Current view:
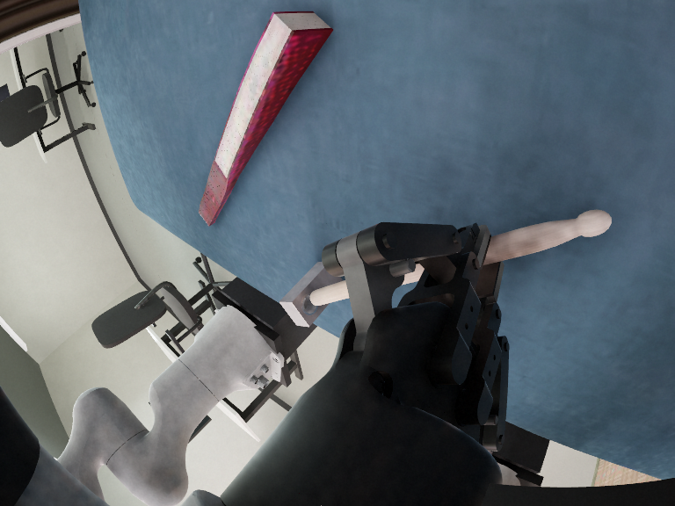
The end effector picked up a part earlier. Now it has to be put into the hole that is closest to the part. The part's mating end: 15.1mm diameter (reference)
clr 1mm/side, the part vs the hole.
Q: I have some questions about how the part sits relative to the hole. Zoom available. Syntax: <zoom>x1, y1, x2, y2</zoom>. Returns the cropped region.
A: <zoom>260, 240, 360, 340</zoom>
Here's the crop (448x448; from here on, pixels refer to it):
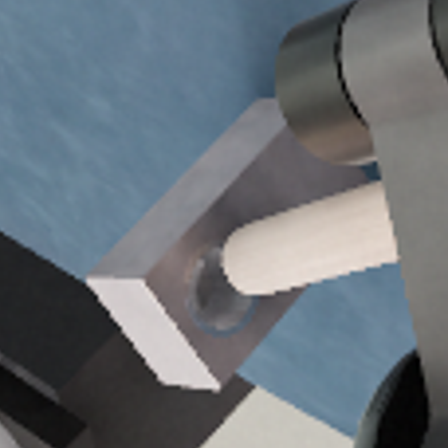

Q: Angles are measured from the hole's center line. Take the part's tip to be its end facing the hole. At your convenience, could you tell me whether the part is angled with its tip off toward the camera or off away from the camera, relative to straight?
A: Away

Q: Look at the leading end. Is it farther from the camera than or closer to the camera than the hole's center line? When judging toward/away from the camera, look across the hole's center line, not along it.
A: Farther

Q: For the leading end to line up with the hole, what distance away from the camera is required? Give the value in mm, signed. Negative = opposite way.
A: -2

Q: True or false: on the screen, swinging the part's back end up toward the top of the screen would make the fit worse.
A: True
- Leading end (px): x=246, y=262
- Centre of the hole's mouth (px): x=222, y=288
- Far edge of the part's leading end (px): x=273, y=262
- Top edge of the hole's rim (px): x=222, y=247
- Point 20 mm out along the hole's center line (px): x=284, y=290
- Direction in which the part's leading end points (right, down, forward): [-0.64, 0.25, 0.73]
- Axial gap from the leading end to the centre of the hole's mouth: 6 mm
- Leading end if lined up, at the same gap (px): x=238, y=289
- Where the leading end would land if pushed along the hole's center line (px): x=230, y=262
